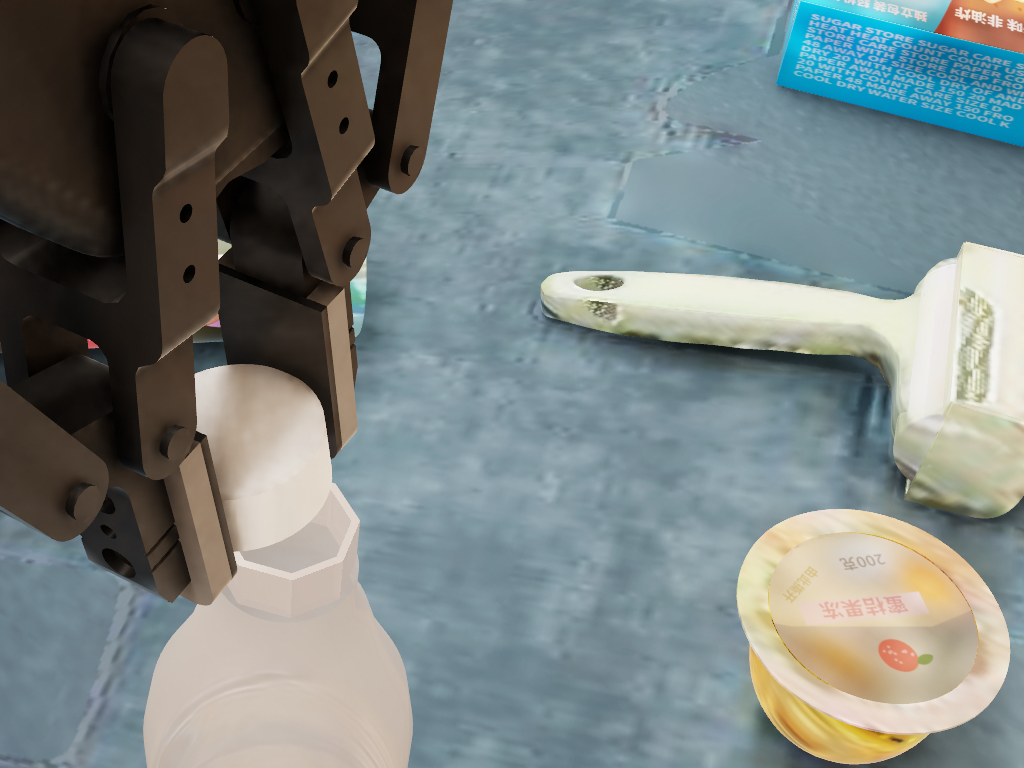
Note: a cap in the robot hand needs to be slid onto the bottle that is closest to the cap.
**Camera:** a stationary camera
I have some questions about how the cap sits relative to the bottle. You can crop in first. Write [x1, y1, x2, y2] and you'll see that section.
[100, 260, 530, 690]
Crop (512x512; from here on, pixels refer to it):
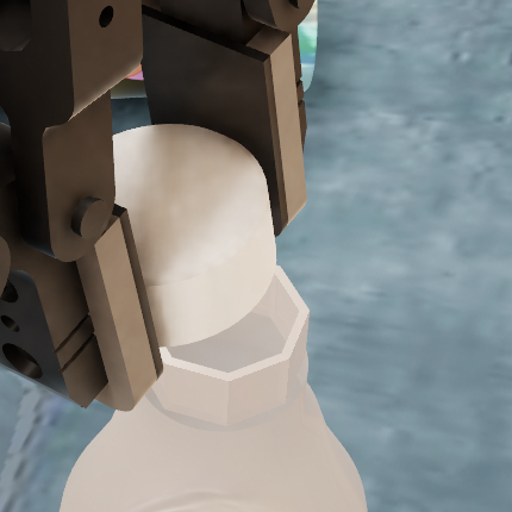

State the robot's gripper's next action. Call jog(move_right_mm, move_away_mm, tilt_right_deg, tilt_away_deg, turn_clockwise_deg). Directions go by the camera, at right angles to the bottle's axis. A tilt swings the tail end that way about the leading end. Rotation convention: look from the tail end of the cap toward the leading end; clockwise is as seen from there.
jog(8.0, -0.5, 8, 1, 0)
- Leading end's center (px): (170, 263)
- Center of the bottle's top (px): (224, 313)
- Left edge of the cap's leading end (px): (62, 270)
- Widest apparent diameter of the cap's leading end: 215 px
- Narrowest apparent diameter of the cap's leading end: 158 px
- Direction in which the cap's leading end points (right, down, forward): [0.01, 0.70, 0.72]
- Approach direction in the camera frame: [-0.13, 0.71, 0.69]
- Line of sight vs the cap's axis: 41.7°

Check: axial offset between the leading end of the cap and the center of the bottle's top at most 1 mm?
No
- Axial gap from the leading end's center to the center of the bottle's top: 10.4 mm
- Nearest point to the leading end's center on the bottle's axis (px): (226, 266)
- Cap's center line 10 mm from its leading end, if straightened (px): (170, 215)
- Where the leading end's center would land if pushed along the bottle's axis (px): (169, 310)
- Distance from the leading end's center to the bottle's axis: 8.0 mm
